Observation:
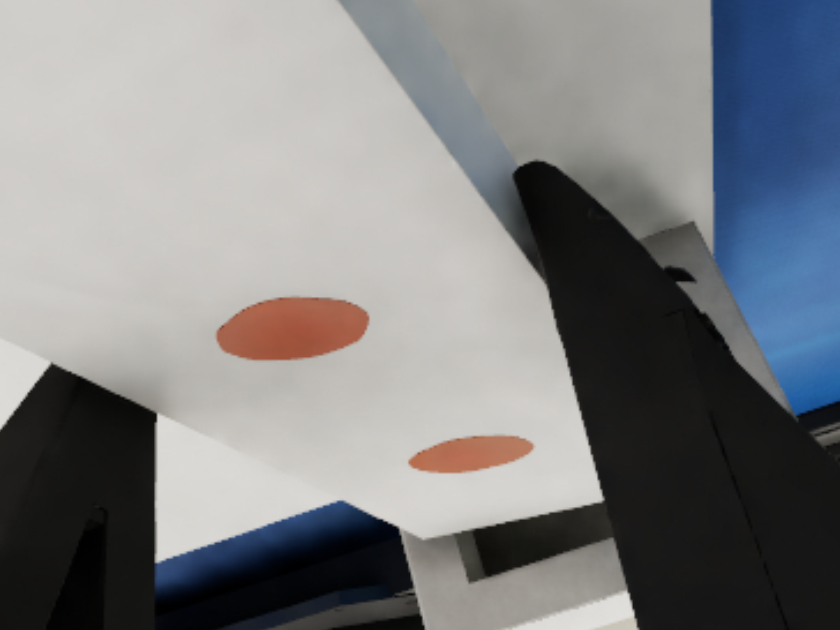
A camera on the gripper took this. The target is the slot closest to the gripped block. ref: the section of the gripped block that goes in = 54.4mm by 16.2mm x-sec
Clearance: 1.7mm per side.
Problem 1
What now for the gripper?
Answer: Tilt the gripped block's back end 8 deg right, pivoting on its leading end. Twist it 7 deg counterclockwise, as seen from its back end. Shift the gripped block 7.7 mm right and 2.7 mm down in the image. Then guide it straight in.
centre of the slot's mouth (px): (587,490)
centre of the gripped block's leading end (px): (543,470)
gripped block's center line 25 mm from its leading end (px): (506,440)
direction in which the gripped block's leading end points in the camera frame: [0.43, 0.51, 0.75]
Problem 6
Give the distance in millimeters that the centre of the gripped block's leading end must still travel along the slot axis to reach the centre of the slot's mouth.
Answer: Can't tell exactly when looking along the axis: about 0 to 18 mm. A look from the side would settle it.
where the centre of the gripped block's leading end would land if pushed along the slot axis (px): (547,478)
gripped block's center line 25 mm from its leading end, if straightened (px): (525,441)
